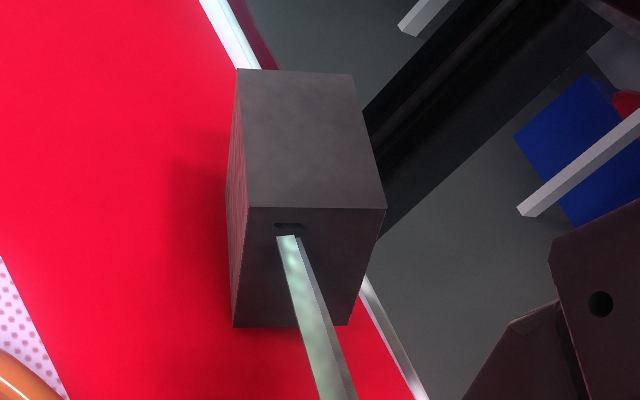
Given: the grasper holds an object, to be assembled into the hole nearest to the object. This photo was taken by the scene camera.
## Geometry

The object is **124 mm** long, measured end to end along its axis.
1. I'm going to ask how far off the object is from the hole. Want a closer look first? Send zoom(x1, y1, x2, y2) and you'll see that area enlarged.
zoom(230, 190, 370, 330)
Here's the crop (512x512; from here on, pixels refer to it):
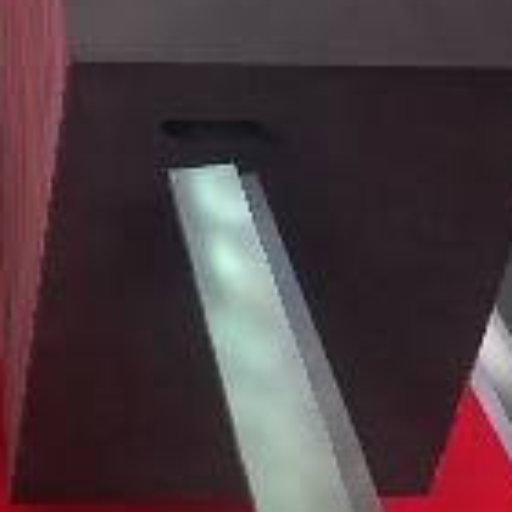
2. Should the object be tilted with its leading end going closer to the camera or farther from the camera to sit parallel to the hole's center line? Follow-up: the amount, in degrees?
5° farther
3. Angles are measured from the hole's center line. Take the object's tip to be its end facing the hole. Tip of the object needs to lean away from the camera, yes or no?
Yes
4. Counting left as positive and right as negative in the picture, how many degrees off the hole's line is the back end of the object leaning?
-8°
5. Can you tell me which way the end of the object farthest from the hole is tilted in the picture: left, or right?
Right
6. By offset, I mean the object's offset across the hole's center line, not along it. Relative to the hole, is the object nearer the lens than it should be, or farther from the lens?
Nearer
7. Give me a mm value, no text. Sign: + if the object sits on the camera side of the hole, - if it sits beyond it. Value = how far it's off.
2
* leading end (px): (210, 172)
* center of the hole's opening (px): (225, 134)
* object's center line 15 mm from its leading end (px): (263, 337)
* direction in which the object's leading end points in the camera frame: [-0.28, -0.75, 0.60]
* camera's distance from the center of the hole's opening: 19.7 cm
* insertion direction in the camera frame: [-0.13, -0.72, 0.68]
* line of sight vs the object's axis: 55°
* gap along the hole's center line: 5 mm
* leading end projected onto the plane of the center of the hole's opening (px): (204, 123)
